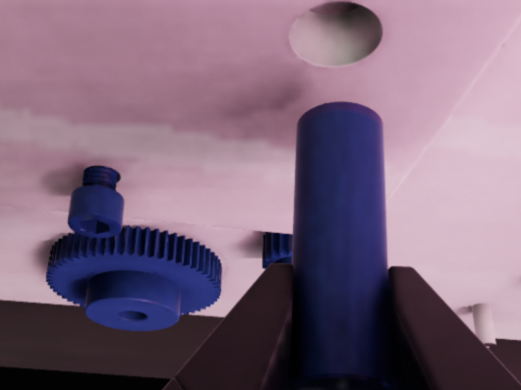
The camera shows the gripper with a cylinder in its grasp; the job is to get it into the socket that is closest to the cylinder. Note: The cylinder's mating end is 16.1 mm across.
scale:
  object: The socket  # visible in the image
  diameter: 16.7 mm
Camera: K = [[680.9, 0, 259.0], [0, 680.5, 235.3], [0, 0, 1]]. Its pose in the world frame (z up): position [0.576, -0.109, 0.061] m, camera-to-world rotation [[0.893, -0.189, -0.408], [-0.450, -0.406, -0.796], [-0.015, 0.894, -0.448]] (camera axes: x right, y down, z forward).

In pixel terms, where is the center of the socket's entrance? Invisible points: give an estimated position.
[335, 36]
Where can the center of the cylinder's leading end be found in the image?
[339, 126]
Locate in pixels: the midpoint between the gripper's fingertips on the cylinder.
[348, 278]
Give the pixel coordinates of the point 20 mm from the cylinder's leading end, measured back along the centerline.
[340, 221]
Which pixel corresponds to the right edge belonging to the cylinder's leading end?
[383, 124]
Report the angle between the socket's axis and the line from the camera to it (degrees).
47°
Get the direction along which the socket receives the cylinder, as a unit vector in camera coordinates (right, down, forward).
[0.02, -0.89, 0.45]
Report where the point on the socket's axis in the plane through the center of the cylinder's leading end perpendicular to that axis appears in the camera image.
[338, 97]
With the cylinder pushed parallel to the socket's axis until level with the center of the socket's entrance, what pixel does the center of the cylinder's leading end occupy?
[336, 67]
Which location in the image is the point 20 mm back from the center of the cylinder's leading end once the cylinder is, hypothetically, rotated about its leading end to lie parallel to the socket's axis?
[343, 221]
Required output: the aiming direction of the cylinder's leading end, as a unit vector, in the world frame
[0.03, -0.01, -1.00]
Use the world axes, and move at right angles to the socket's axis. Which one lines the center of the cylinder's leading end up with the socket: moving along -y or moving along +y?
+y
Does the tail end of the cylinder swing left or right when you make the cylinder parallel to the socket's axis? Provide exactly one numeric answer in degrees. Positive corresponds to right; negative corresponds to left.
+2
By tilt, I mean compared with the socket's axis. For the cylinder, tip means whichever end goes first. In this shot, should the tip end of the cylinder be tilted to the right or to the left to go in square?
It should be tilted to the left.
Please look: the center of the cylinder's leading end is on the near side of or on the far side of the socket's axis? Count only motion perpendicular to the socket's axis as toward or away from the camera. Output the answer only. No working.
far side
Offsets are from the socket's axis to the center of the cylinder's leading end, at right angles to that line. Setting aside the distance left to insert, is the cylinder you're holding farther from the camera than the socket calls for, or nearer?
Farther
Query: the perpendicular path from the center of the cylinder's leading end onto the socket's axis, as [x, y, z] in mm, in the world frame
[2.8, 8.1, 0.0]
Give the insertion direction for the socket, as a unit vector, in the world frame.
[0.00, 0.00, -1.00]
